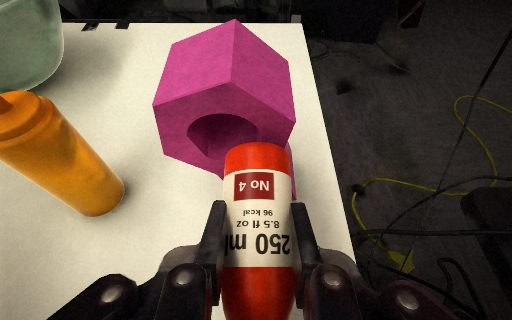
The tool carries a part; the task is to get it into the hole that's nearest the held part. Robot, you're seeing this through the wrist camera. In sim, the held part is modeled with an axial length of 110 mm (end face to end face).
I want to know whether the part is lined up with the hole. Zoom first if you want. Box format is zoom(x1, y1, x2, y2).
zoom(80, 50, 350, 320)
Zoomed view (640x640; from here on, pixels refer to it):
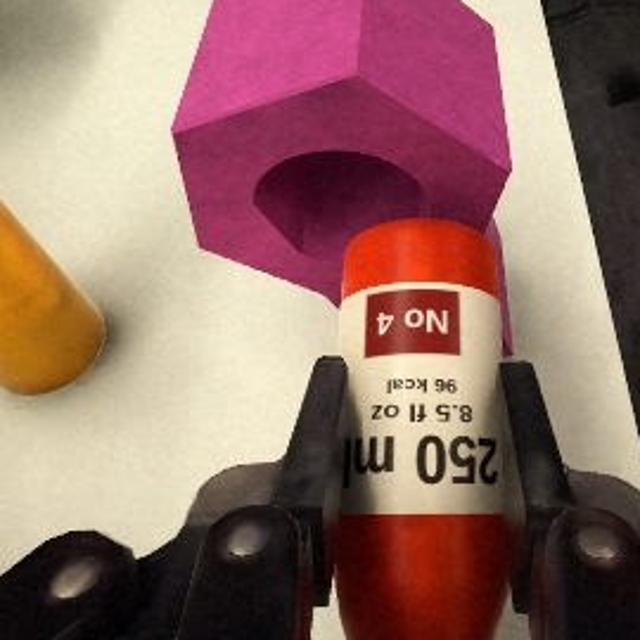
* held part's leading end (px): (419, 246)
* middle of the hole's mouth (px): (342, 213)
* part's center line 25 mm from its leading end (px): (420, 359)
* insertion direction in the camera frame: [-0.01, -0.83, 0.56]
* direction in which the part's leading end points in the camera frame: [-0.01, -0.92, 0.40]
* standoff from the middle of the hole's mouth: 0.42 cm
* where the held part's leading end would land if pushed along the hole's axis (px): (419, 231)
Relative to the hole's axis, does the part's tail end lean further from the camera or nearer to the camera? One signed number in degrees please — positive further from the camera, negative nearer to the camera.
11
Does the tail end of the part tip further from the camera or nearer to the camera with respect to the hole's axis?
further
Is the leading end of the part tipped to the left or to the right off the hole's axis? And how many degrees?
left, 1°
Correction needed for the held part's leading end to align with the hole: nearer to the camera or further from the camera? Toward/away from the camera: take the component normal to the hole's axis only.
nearer
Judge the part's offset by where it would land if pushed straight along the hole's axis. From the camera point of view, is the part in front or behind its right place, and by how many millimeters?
Behind, 5.2 mm
